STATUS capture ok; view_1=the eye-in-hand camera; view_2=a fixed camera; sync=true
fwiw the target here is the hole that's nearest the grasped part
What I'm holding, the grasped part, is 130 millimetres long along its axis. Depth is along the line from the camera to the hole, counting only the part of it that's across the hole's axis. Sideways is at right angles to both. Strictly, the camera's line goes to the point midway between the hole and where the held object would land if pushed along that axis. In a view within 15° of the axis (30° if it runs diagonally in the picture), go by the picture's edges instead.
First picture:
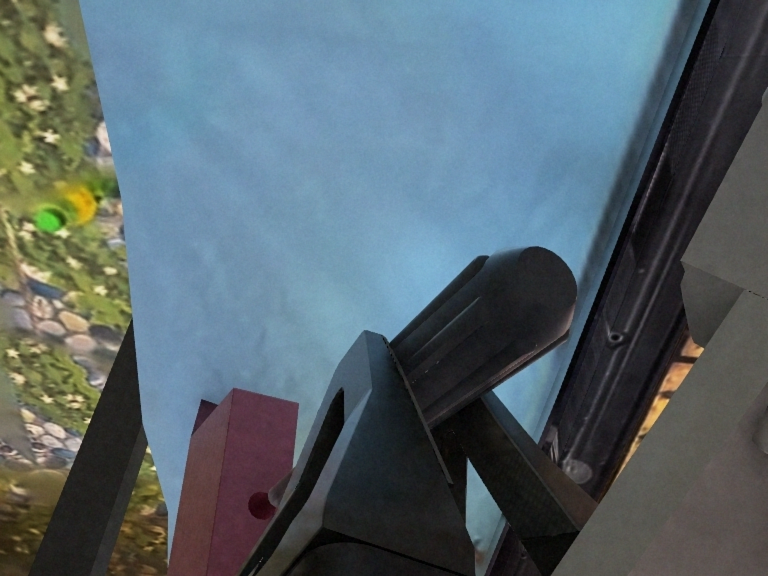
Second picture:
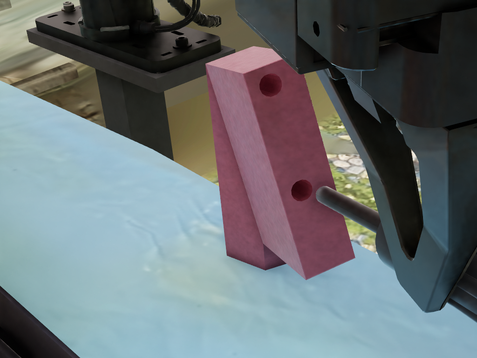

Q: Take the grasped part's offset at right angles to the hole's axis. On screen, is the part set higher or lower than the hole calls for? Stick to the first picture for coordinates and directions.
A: lower

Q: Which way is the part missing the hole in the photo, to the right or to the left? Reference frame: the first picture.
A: It's missing it to the left.

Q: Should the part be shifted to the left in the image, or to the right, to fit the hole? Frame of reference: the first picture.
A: It should be shifted to the right.

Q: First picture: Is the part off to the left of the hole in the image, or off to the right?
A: It's off to the left.
